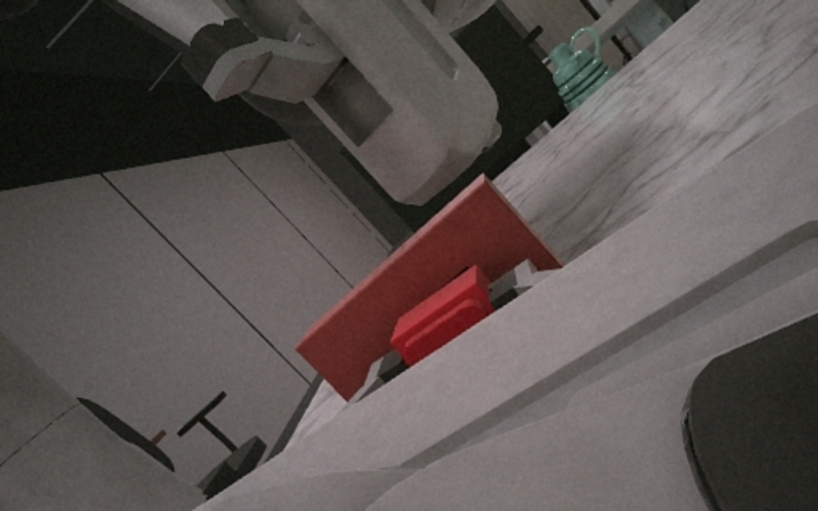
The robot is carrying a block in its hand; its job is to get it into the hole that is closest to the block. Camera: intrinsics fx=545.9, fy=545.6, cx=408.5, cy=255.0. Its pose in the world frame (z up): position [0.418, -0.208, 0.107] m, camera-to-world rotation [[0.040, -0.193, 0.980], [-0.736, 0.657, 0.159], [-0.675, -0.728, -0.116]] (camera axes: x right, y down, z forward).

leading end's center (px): (466, 329)
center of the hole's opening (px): (463, 332)
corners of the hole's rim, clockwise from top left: (393, 327), (467, 265), (534, 338), (459, 395)
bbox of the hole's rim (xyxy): [393, 265, 534, 395]
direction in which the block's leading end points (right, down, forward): [0.12, -0.26, 0.96]
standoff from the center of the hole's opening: 0.0007 m
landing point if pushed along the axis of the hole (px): (466, 328)

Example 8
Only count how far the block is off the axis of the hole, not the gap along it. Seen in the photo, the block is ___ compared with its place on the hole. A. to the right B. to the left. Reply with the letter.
A

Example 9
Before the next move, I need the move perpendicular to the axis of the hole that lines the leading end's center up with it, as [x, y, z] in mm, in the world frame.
[0.2, 1.8, -0.5]

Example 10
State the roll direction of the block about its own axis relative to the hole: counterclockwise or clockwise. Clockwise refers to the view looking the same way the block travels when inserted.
clockwise

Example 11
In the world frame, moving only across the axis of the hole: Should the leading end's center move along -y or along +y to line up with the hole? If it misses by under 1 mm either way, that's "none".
+y

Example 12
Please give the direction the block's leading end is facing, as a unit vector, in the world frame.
[0.99, -0.11, -0.01]

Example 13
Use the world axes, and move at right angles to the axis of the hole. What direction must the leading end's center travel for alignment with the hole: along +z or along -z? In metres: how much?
-z, 0.0005 m

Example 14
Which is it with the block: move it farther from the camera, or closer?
Move it farther from the camera, 1.6 mm.
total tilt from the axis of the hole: 1 deg
